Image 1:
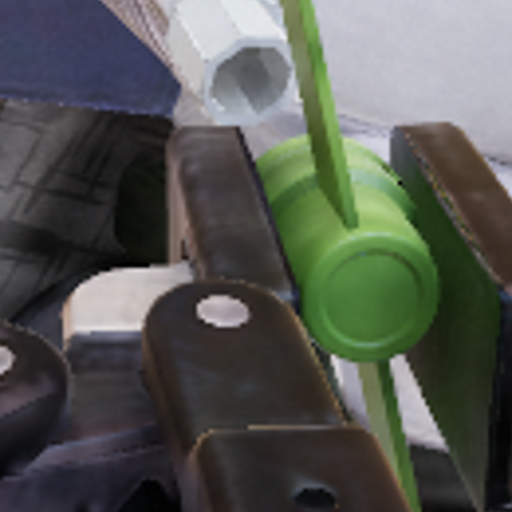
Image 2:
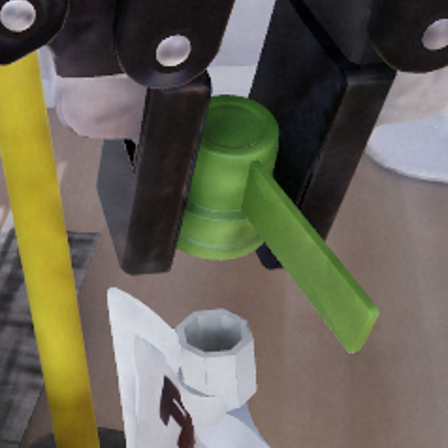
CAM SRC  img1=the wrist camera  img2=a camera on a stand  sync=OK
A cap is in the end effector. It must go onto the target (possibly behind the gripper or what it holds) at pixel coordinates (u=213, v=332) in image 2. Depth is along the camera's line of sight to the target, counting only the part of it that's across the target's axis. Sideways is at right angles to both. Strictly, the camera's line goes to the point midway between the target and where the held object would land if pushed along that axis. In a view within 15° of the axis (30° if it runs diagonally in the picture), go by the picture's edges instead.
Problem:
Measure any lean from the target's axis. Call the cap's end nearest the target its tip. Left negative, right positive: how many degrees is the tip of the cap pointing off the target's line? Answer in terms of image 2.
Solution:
-10°
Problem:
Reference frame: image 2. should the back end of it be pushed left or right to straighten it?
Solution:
left
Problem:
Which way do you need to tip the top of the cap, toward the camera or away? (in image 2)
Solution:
away
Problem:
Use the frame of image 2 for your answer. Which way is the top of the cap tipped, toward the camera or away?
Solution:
toward
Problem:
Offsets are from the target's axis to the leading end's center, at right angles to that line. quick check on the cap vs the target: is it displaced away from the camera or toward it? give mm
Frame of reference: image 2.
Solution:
away from the camera, 1 mm
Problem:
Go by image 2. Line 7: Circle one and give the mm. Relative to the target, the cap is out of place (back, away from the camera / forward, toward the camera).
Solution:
Back, away from the camera, 1 mm
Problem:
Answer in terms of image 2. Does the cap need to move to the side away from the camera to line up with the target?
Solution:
No
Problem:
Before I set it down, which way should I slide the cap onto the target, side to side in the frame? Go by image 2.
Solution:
Left
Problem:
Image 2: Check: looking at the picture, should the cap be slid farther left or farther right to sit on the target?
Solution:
Farther left
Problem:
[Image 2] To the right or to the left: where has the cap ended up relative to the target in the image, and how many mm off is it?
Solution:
To the right, 1 mm
